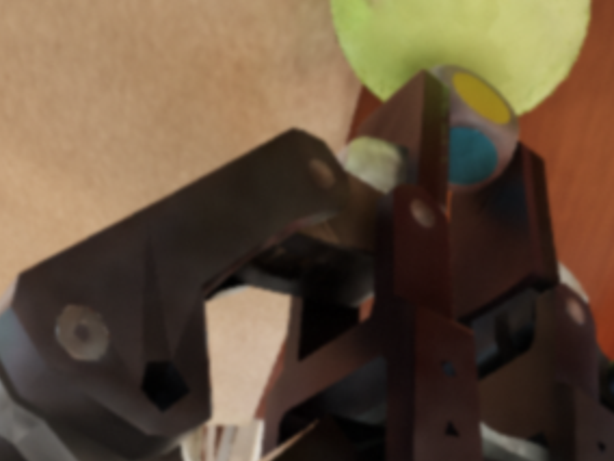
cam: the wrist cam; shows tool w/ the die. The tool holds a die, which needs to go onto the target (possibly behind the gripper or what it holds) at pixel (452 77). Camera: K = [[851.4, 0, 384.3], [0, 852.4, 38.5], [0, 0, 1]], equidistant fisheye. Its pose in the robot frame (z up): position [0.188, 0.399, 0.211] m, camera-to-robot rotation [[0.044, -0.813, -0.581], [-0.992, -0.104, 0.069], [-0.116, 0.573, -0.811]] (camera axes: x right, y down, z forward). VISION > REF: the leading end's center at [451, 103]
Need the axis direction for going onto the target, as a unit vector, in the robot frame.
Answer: [0.00, 0.00, -1.00]

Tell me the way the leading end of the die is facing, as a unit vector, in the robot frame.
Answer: [-0.10, 0.09, -0.99]

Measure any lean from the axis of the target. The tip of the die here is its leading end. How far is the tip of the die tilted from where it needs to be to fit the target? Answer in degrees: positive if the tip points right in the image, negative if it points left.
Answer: -5°

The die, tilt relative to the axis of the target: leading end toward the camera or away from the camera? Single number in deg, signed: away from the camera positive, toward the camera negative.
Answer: 6

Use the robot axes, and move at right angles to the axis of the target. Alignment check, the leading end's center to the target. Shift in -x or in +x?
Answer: +x

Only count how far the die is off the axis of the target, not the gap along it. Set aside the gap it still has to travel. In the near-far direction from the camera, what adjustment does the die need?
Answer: Move it nearer the camera.

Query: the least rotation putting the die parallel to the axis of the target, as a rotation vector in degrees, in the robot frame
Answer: [-5, -6, 0]

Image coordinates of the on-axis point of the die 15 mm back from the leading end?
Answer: [455, 144]

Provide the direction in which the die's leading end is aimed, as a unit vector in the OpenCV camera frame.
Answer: [0.02, -0.50, 0.87]

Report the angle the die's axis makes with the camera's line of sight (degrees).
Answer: 34°

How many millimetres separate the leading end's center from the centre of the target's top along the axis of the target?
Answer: 3 mm

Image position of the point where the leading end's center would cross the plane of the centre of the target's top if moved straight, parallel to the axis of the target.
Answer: [452, 94]

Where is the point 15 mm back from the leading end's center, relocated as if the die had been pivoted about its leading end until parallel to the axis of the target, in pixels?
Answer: [447, 149]

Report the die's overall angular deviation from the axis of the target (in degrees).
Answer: 8°
